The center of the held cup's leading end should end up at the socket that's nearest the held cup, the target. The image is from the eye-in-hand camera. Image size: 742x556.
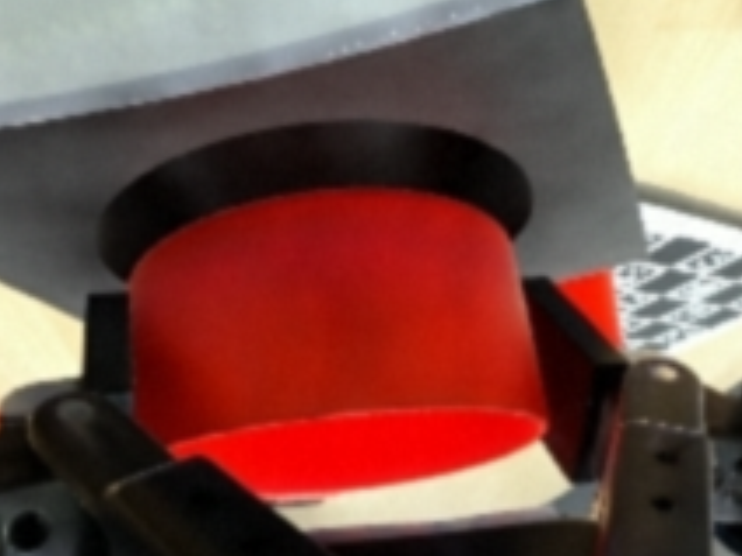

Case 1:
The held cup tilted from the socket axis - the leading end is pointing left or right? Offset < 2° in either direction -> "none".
none
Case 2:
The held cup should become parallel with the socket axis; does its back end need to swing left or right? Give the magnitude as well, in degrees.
left, 0.6°
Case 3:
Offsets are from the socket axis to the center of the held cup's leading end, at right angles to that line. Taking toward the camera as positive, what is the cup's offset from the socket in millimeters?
-9.7 mm
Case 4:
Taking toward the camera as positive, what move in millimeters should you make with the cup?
9.7 mm
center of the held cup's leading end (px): (319, 270)
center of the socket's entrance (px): (316, 238)
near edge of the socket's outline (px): (303, 122)
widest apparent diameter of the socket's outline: 439 px
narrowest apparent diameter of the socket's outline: 190 px
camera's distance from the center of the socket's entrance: 16.5 cm
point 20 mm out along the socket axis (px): (327, 346)
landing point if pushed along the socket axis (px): (318, 260)
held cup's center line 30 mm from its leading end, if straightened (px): (334, 430)
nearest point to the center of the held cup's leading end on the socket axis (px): (317, 249)
